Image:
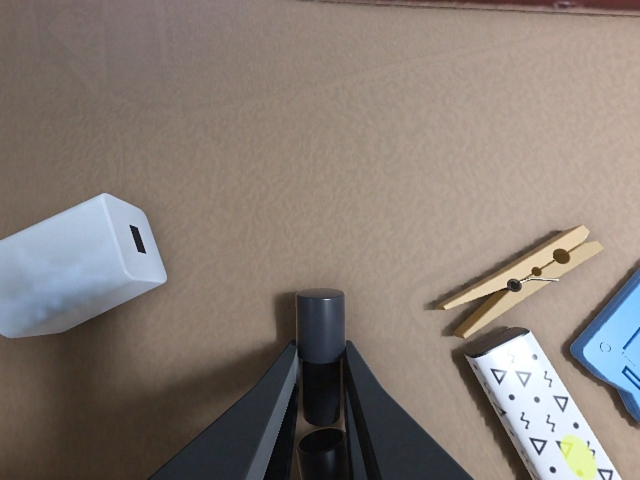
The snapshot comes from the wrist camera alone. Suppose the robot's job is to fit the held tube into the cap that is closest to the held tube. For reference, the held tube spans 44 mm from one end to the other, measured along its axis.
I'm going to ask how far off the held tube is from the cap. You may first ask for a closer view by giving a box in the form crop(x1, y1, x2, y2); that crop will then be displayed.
crop(160, 250, 390, 480)
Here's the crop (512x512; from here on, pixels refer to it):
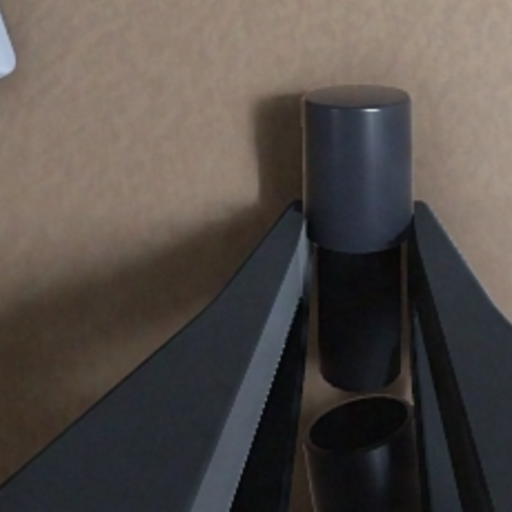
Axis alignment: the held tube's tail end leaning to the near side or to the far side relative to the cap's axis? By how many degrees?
near side, 15 deg
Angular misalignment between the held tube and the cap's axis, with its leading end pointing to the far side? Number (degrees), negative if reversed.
+15
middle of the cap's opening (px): (358, 421)
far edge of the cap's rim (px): (355, 400)
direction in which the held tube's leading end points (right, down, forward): [0.01, 1.00, 0.02]
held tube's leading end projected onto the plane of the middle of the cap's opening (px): (368, 411)
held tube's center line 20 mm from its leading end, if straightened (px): (336, 233)
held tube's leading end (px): (360, 363)
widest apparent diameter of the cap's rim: 102 px
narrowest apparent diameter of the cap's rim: 48 px
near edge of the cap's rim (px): (362, 447)
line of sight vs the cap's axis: 67 deg
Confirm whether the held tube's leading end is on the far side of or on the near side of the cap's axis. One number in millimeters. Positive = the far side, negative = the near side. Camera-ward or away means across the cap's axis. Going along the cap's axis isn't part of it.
+2.6
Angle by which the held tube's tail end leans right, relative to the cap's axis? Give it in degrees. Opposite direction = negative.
+9
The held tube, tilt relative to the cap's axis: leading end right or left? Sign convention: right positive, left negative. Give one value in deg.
-9
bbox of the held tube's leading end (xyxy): [318, 337, 402, 393]
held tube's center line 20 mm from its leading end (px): (358, 240)
